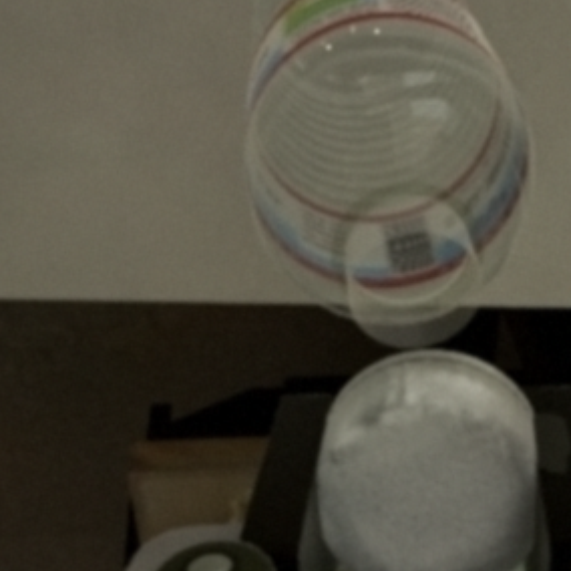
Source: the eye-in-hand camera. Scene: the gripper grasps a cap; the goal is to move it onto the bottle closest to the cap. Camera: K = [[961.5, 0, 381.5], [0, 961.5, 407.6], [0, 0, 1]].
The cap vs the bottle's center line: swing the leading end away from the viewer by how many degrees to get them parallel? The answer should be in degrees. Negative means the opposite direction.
-14
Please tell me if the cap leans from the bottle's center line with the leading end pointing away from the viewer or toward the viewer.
Away
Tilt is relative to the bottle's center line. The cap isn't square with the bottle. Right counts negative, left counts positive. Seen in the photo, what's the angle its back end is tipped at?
7°
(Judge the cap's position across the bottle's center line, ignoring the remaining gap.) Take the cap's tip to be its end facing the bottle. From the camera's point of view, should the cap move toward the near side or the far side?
Toward the far side.
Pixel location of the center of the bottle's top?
[407, 255]
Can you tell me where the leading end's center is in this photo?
[431, 449]
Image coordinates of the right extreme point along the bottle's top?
[483, 239]
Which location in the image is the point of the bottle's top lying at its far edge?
[420, 319]
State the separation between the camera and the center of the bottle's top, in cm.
18.8 cm
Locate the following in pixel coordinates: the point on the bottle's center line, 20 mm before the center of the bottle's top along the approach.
[419, 311]
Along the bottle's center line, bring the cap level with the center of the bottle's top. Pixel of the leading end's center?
[385, 211]
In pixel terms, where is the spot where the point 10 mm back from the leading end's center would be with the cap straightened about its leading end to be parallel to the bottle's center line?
[441, 503]
